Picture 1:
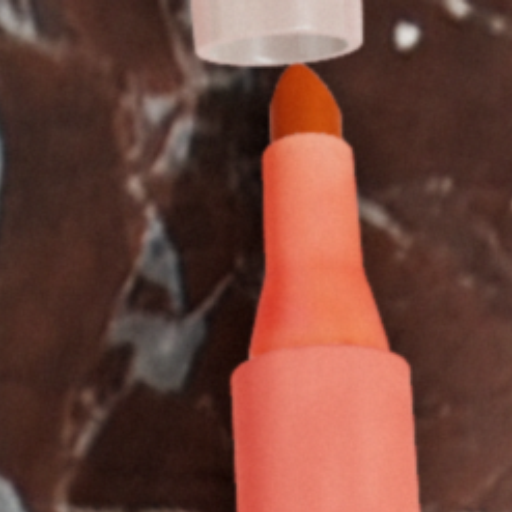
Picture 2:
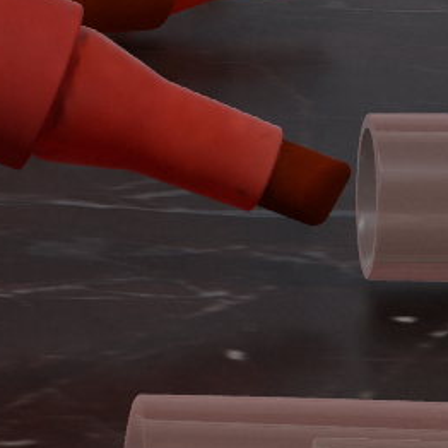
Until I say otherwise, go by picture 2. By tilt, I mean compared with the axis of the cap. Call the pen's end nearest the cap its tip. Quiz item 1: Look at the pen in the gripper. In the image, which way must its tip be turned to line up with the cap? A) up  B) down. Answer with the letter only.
A

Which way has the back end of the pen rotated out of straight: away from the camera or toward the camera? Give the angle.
Toward the camera, 4°

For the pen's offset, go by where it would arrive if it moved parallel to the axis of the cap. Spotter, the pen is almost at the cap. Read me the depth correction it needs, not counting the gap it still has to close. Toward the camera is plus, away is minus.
-2 mm

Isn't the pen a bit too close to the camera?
Yes

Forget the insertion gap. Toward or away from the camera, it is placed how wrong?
Too much toward the camera
